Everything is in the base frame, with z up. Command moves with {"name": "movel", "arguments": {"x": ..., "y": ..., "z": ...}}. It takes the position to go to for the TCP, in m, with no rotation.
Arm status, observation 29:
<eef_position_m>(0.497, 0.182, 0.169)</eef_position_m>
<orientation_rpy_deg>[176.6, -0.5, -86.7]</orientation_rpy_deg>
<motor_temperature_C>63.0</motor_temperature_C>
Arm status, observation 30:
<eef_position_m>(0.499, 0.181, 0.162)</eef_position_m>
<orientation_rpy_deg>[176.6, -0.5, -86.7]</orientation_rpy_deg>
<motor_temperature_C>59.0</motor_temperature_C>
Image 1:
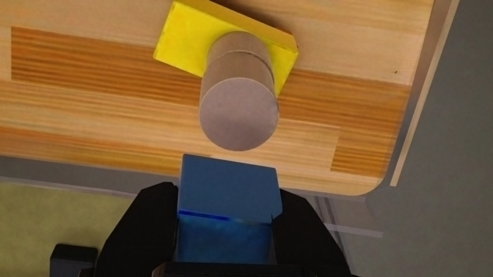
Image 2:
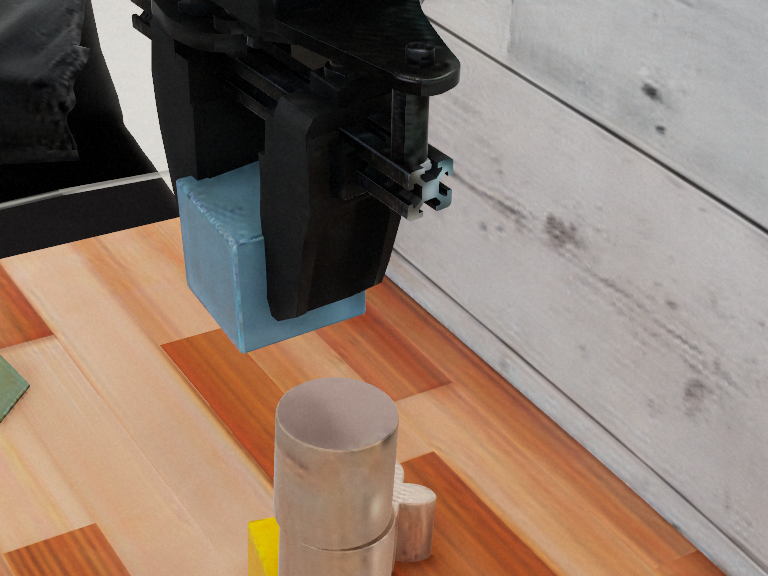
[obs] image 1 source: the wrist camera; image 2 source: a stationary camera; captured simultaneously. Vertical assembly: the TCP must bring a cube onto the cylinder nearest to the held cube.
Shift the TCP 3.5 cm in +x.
{"name": "movel", "arguments": {"x": 0.534, "y": 0.181, "z": 0.162}}
